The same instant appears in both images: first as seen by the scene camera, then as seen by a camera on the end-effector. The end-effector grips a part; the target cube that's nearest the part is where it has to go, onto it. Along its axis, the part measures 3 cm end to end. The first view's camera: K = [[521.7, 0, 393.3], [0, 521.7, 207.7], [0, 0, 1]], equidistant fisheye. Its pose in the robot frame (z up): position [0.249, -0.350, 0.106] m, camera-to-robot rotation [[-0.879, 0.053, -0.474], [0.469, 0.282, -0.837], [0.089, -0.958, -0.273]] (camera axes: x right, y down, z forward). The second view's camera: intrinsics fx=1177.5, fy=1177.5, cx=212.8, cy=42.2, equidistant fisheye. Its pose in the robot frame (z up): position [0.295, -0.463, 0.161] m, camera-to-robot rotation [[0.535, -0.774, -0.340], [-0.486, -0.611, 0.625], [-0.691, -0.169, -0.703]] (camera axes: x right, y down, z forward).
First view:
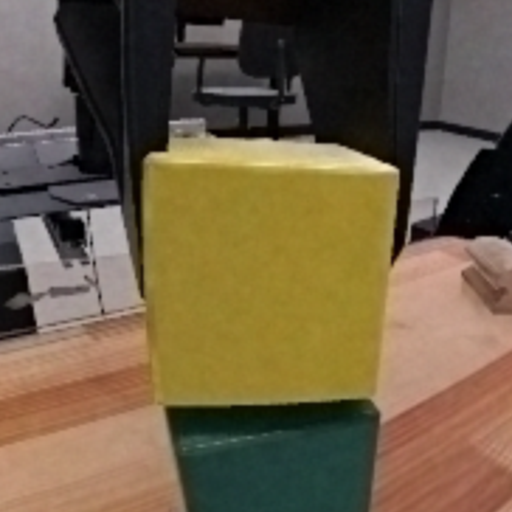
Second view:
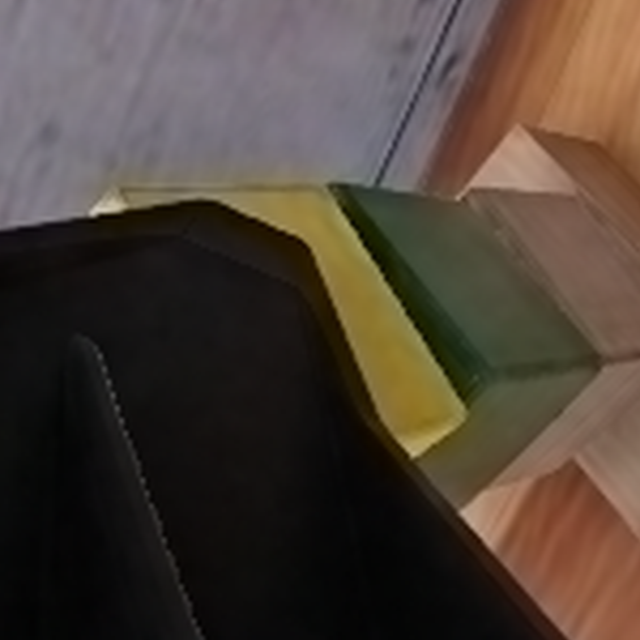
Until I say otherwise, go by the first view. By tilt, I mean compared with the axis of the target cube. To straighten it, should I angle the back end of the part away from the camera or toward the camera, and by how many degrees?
Toward the camera, 4.7 degrees

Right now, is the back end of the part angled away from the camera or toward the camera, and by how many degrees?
Away from the camera, 4.7 degrees

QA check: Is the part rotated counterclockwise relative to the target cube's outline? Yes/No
No
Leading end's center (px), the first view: (256, 353)
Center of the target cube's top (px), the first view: (255, 371)
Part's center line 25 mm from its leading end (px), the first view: (261, 183)
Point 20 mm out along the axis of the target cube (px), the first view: (252, 245)
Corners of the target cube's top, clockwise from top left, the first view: (152, 333), (310, 314), (386, 411), (174, 453)
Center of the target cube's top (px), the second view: (324, 363)
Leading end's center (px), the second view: (307, 370)
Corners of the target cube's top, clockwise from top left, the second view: (326, 173), (491, 378), (321, 550), (188, 348)
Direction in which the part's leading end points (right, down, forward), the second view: [0.68, 0.09, 0.73]
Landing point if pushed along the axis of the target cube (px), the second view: (324, 369)
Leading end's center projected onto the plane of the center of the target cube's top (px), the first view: (257, 369)
